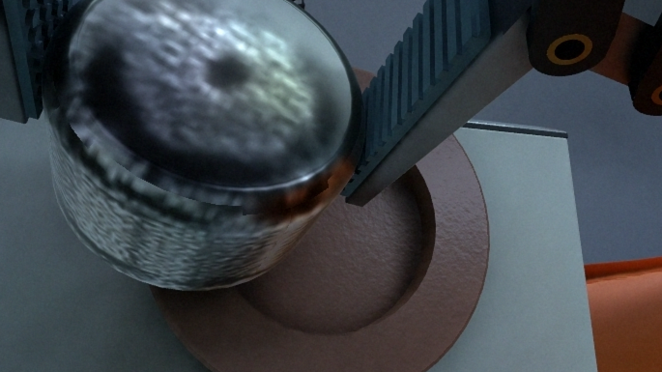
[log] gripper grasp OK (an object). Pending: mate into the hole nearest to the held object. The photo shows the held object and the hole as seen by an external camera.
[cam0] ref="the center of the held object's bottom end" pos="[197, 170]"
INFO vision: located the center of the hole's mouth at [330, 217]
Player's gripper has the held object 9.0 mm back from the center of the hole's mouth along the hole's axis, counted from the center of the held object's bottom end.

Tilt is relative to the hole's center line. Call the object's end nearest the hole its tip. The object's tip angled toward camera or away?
toward

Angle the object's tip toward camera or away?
away

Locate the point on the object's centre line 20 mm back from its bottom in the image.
[210, 128]

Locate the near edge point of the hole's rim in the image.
[300, 331]

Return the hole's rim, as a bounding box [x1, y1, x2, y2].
[212, 114, 435, 334]

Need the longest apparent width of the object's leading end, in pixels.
265

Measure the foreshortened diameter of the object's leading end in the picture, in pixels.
218

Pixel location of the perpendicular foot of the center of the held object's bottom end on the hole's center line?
[336, 209]
